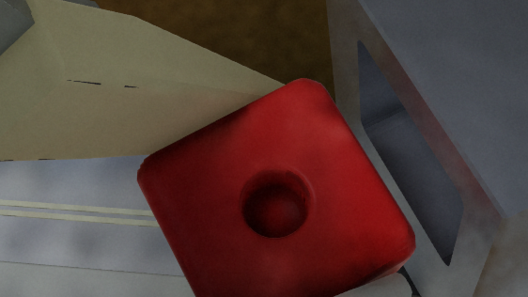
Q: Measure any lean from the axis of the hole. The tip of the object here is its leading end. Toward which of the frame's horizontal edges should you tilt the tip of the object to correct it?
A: Toward the bottom edge
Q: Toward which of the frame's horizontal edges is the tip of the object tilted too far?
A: Toward the top edge
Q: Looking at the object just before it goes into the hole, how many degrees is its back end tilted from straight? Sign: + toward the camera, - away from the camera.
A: +3°
